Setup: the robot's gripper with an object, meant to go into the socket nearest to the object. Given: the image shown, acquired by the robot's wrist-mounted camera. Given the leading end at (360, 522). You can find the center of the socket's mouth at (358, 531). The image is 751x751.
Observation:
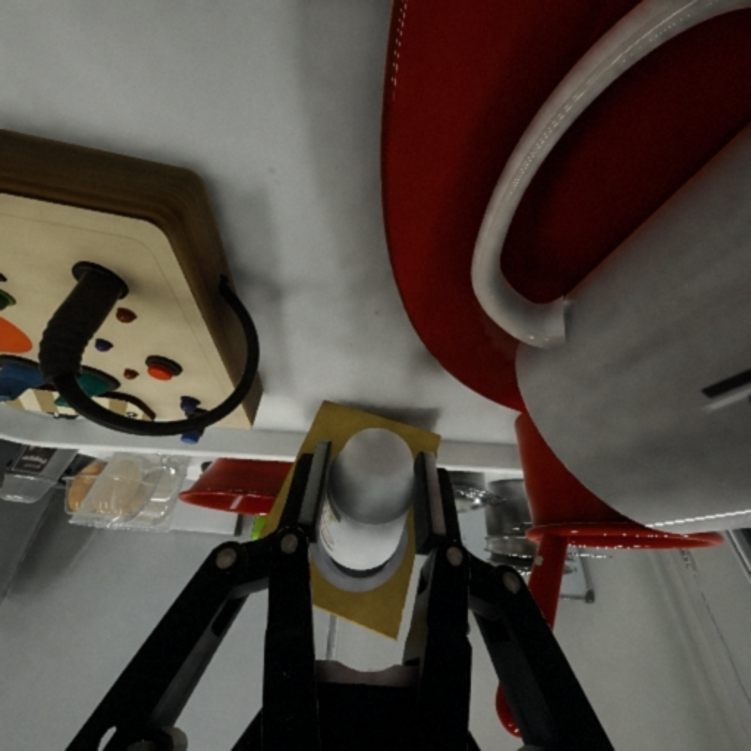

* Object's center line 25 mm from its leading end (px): (366, 502)
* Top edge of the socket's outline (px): (359, 489)
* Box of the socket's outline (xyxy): [318, 489, 399, 580]
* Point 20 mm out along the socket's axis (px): (357, 527)
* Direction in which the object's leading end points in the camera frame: [-0.14, 0.74, 0.66]
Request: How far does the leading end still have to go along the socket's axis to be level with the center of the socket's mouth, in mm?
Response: Unclear when looking along the axis: roughly 5 to 26 mm. A look from the side would help.
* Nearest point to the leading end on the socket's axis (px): (358, 529)
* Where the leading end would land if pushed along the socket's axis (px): (361, 524)
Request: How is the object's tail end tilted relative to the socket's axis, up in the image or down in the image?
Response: Up
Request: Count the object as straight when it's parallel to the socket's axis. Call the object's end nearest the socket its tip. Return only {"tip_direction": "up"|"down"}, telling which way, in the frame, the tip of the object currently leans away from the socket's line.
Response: {"tip_direction": "down"}
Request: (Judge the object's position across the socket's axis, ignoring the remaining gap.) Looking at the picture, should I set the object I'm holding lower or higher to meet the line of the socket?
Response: lower
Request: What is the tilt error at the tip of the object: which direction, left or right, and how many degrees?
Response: Left, 8°
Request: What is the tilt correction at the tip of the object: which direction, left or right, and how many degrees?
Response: Right, 8°
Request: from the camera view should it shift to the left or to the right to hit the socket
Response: to the left
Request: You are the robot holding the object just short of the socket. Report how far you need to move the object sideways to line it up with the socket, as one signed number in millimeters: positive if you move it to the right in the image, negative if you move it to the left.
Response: -1.4 mm
